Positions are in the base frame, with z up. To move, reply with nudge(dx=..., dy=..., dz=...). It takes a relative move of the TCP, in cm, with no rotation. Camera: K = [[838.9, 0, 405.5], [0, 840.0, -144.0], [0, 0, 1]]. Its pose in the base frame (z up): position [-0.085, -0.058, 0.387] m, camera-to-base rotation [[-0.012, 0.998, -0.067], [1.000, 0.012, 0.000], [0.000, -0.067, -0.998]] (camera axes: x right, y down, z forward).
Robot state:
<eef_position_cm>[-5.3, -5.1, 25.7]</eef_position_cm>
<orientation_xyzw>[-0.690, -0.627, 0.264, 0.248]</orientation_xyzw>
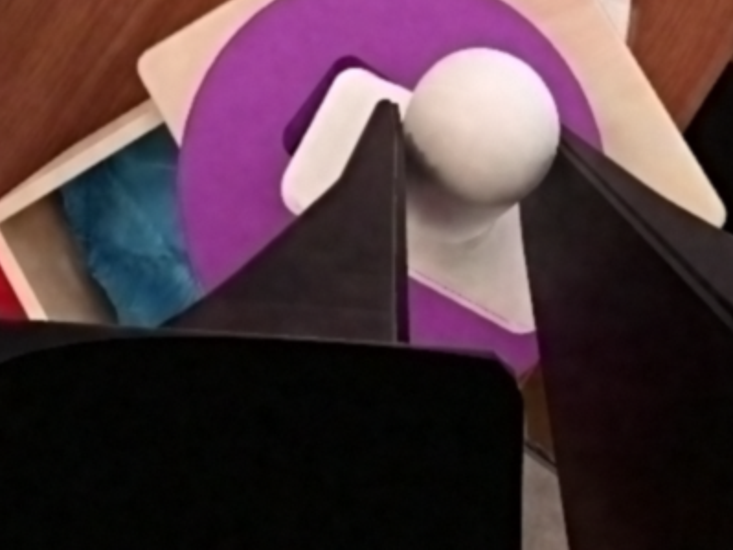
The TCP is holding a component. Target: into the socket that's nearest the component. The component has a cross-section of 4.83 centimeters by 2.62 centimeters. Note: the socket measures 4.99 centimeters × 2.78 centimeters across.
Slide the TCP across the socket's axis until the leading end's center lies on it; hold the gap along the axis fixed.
nudge(dx=-1.6, dy=-0.1, dz=-1.0)
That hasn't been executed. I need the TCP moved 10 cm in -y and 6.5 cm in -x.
nudge(dx=-6.5, dy=-10.0, dz=0.0)
